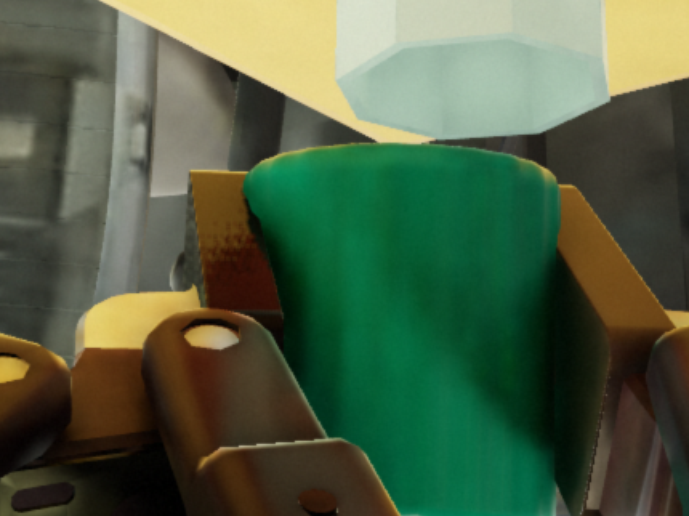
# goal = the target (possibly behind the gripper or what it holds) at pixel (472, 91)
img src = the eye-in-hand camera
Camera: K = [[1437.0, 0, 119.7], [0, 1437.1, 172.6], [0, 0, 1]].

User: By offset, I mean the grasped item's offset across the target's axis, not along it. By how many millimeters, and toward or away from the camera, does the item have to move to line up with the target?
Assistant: 8.9 mm toward the camera.

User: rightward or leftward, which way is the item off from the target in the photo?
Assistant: leftward

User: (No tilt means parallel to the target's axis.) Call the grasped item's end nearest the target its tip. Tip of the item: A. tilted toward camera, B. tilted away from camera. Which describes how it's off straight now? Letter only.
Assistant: A

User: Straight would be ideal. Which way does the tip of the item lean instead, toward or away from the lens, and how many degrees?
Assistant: Toward the lens, 7°

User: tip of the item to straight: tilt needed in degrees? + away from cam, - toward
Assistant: +7°
